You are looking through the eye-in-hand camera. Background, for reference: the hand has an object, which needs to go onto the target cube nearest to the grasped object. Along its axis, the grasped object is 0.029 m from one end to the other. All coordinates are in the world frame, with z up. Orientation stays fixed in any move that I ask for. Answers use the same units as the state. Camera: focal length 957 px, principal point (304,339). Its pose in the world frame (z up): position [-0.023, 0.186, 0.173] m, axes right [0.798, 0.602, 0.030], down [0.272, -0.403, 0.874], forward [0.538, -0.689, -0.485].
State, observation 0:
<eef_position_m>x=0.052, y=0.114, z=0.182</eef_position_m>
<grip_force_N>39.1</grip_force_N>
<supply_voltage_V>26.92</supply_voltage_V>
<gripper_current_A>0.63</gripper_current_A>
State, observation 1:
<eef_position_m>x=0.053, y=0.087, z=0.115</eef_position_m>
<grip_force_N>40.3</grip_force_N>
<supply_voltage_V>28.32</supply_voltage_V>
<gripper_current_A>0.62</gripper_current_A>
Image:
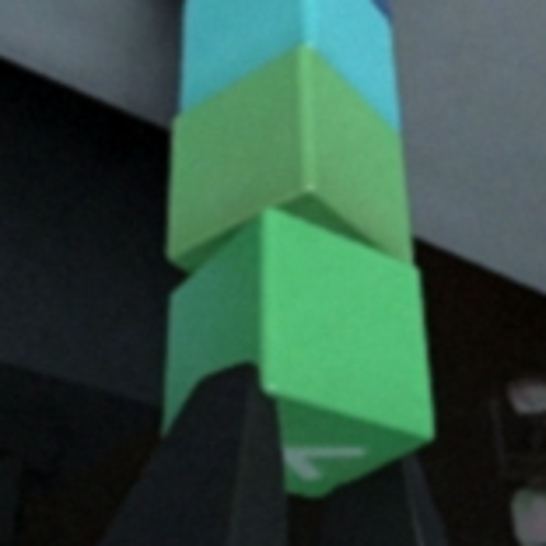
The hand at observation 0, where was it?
x=0.052, y=0.114, z=0.182
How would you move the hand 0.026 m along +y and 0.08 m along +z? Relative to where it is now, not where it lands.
x=0.000, y=0.026, z=0.080
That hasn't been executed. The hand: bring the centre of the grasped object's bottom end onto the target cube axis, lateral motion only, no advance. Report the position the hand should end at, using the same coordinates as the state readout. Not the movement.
x=0.053, y=0.087, z=0.115
